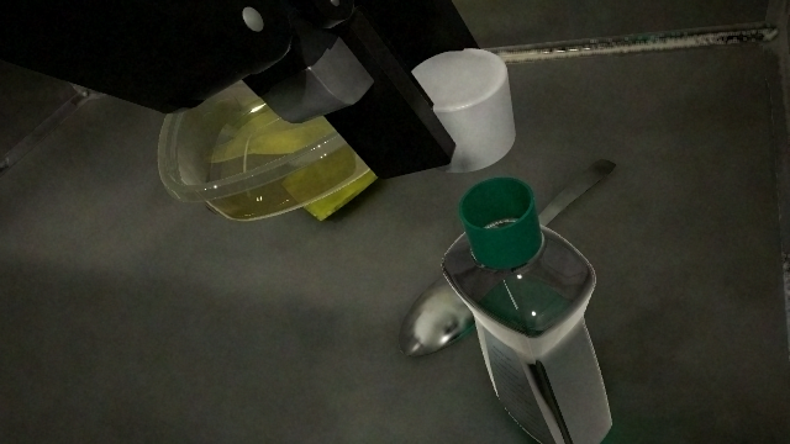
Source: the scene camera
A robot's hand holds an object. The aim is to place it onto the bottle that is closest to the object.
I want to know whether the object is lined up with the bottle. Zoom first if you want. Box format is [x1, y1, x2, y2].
[370, 40, 630, 300]
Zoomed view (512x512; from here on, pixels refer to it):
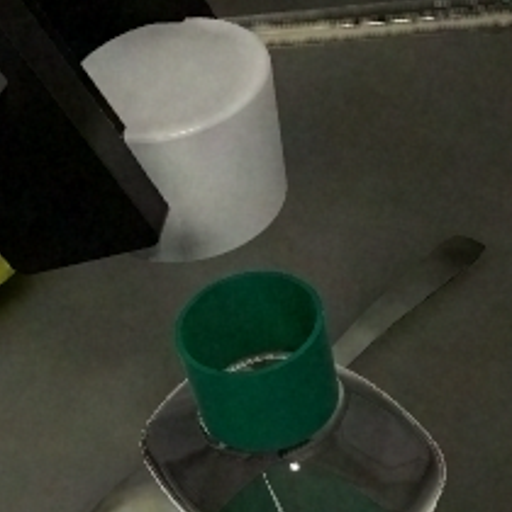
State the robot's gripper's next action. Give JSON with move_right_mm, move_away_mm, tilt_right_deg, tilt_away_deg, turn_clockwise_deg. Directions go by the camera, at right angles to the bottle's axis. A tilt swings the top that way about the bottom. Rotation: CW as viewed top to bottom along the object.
{"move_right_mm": 2.8, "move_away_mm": -0.8, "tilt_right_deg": -4, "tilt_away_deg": 2, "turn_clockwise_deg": 0}
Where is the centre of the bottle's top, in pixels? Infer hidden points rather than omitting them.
(247, 321)
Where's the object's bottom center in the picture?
(189, 198)
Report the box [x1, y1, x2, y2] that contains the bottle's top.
[174, 271, 323, 376]
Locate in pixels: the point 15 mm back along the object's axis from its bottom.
(168, 96)
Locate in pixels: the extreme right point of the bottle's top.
(322, 301)
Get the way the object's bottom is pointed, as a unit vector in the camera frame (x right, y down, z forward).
[0.25, 0.66, 0.71]
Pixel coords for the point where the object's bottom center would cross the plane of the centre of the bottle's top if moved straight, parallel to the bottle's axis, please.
(226, 323)
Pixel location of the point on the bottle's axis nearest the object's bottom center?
(213, 195)
